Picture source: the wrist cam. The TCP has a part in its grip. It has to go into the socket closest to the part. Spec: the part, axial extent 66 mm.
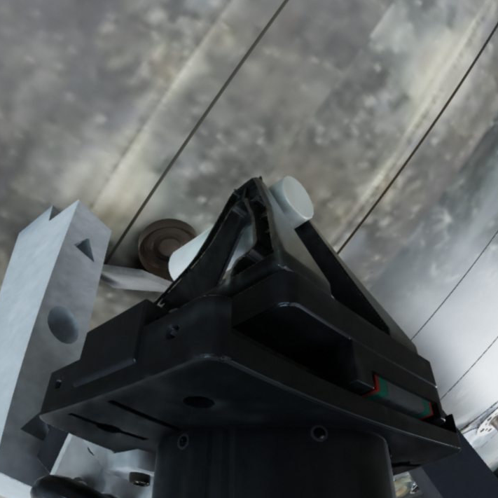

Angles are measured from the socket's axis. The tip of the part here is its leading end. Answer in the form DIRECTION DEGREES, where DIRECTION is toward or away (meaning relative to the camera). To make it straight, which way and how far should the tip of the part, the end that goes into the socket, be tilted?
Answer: toward 12
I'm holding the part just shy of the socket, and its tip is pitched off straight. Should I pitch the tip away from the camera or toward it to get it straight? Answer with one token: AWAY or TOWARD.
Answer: TOWARD
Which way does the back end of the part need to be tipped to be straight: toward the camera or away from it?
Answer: The back end needs to be tipped away from the camera.
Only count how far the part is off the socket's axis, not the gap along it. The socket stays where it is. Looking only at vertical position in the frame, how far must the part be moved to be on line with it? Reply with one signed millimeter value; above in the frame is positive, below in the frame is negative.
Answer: +5 mm
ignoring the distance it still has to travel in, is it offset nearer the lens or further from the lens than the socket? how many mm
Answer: further from the lens, 3 mm
